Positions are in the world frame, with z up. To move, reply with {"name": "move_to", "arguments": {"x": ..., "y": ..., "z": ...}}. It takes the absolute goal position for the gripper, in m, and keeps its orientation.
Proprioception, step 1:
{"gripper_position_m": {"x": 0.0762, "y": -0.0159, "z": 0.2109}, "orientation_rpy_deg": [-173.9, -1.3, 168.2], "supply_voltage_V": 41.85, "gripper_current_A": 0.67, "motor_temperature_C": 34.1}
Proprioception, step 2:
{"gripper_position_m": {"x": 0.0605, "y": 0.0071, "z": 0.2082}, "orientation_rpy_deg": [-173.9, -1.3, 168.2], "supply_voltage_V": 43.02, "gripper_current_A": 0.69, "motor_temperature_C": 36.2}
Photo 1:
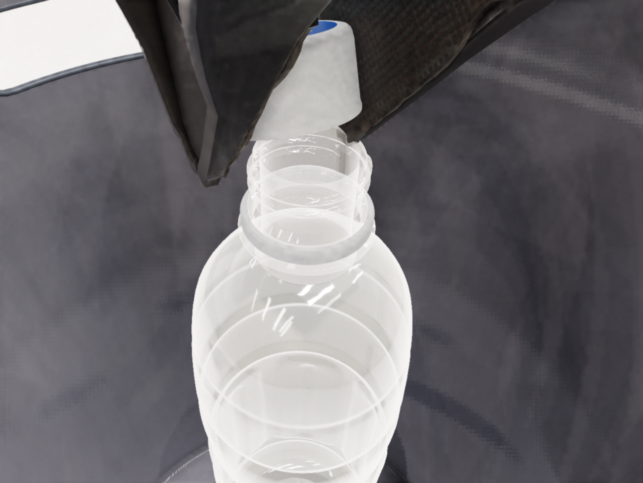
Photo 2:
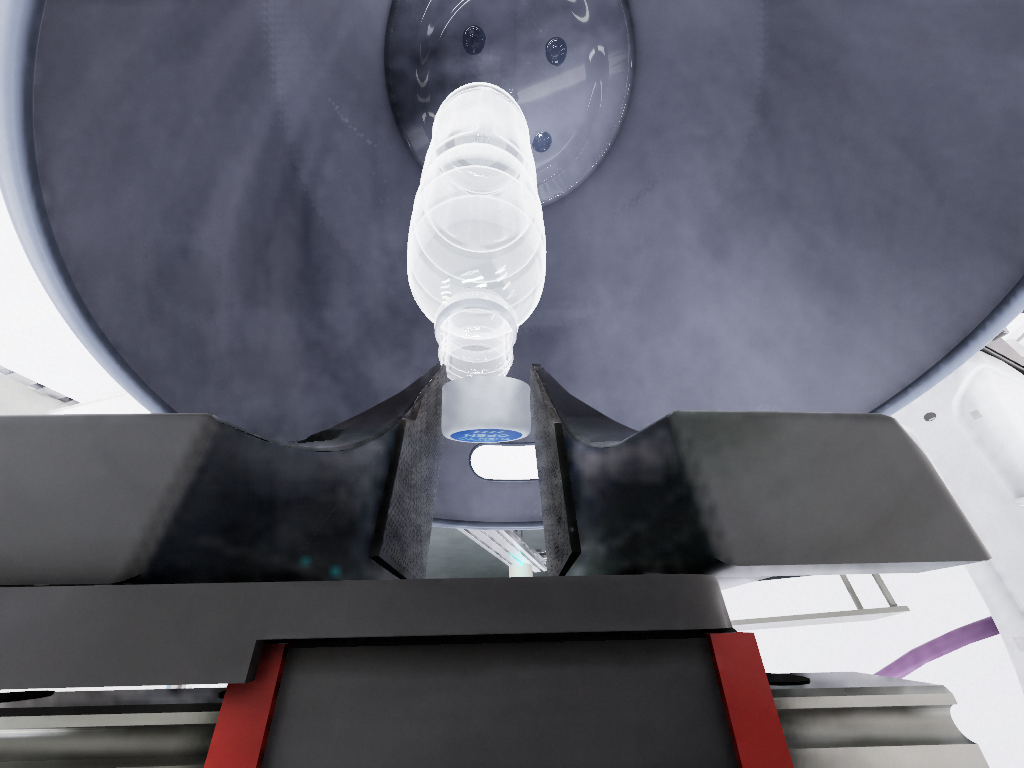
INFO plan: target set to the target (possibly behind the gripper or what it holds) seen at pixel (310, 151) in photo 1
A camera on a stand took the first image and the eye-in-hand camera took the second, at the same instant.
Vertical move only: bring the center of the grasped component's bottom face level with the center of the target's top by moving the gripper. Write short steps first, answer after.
Now at {"x": 0.0605, "y": 0.0071, "z": 0.2082}
Move by {"x": 0.0000, "y": 0.0000, "z": -0.0077}
x: 0.0605 + 0.0000 = 0.0605
y: 0.0071 + 0.0000 = 0.0071
z: 0.2082 - 0.0077 = 0.2005
Answer: {"name": "move_to", "arguments": {"x": 0.0605, "y": 0.0071, "z": 0.2005}}
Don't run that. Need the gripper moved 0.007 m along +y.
{"name": "move_to", "arguments": {"x": 0.0605, "y": 0.0141, "z": 0.2082}}
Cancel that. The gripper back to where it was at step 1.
{"name": "move_to", "arguments": {"x": 0.0762, "y": -0.0159, "z": 0.2109}}
